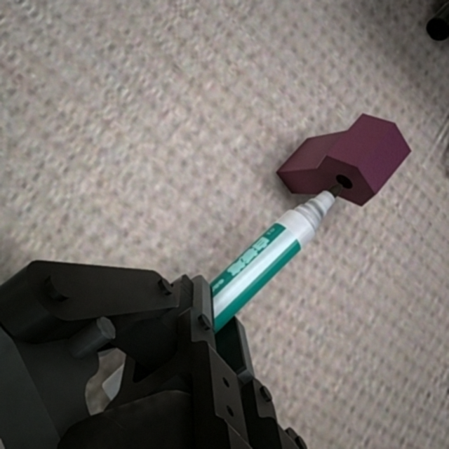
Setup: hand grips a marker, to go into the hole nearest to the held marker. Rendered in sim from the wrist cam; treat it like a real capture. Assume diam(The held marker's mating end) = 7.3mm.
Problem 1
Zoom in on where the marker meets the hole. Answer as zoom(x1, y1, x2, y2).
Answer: zoom(280, 160, 380, 260)
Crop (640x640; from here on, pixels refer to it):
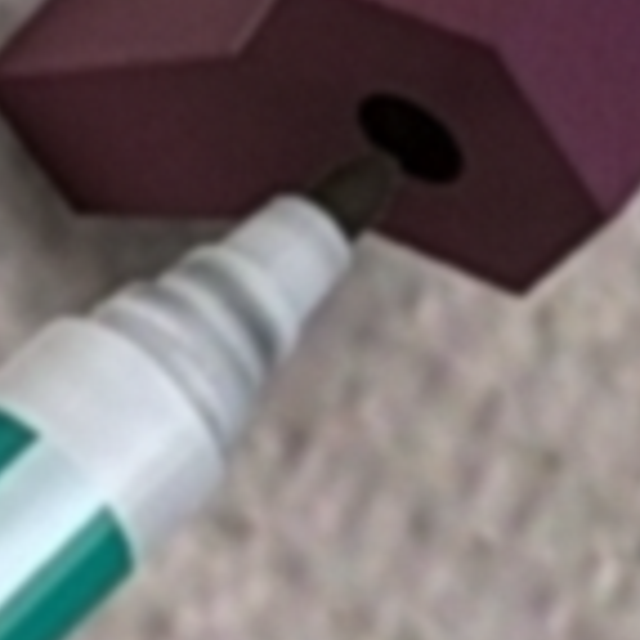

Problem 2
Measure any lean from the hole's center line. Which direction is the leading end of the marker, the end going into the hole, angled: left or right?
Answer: right

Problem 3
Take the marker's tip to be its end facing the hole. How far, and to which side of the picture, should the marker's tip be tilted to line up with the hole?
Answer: 5° to the left

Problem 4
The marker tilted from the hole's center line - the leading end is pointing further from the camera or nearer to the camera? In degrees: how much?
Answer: 0°
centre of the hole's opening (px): [410, 138]
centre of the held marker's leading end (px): [388, 160]
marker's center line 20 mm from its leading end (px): [199, 342]
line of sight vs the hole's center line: 60°
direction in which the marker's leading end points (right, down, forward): [0.72, -0.64, 0.27]
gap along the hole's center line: 2.7 mm
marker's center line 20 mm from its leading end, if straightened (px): [218, 359]
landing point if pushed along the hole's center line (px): [410, 134]
